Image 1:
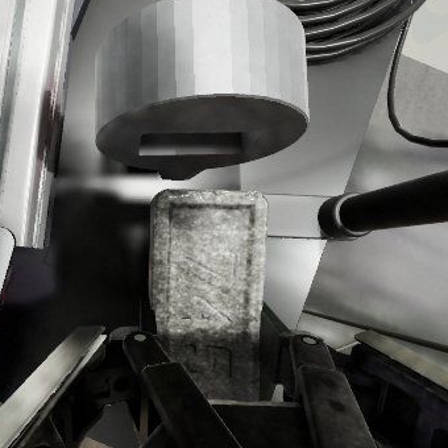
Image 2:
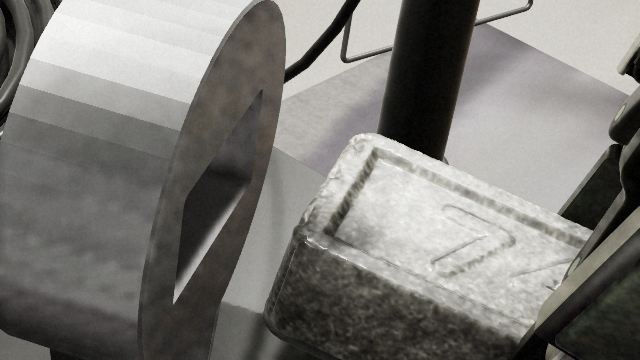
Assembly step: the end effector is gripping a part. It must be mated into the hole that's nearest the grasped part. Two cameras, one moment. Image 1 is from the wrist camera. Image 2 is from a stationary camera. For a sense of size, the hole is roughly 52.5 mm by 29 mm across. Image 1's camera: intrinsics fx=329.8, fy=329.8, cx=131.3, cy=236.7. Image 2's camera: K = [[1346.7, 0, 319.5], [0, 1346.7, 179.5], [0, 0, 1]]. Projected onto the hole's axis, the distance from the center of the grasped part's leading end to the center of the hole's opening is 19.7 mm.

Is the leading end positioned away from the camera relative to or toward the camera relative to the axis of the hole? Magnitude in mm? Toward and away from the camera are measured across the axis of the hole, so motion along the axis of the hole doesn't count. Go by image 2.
away, 7.0 mm
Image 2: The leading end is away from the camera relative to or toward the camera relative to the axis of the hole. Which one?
away
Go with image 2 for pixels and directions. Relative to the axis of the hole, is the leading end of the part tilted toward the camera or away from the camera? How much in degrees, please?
toward, 4°
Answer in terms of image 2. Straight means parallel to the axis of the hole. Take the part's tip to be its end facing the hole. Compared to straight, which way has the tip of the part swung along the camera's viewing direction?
Toward the camera
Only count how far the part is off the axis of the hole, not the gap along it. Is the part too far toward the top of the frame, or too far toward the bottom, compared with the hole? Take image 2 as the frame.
Too far toward the bottom
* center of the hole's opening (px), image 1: (195, 144)
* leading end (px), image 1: (205, 189)
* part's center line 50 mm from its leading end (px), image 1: (201, 293)
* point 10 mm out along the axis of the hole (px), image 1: (196, 166)
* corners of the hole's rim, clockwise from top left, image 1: (139, 133), (265, 131), (242, 153), (138, 155)
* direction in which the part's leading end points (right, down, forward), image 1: [0.02, -1.00, -0.07]
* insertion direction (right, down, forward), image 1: [-0.02, -1.00, 0.07]
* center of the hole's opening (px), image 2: (220, 190)
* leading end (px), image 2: (304, 220)
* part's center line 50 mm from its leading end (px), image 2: (501, 309)
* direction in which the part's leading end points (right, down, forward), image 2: [-0.91, -0.40, 0.10]
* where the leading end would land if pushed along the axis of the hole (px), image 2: (225, 197)
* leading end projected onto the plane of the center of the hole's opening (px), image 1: (204, 148)
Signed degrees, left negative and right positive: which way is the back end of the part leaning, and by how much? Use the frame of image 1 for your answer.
-3°
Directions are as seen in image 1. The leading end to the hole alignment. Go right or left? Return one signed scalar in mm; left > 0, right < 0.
+3.7
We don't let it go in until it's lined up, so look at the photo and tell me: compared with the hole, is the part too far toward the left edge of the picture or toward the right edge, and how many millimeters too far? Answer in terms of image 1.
Toward the right edge, 3.7 mm
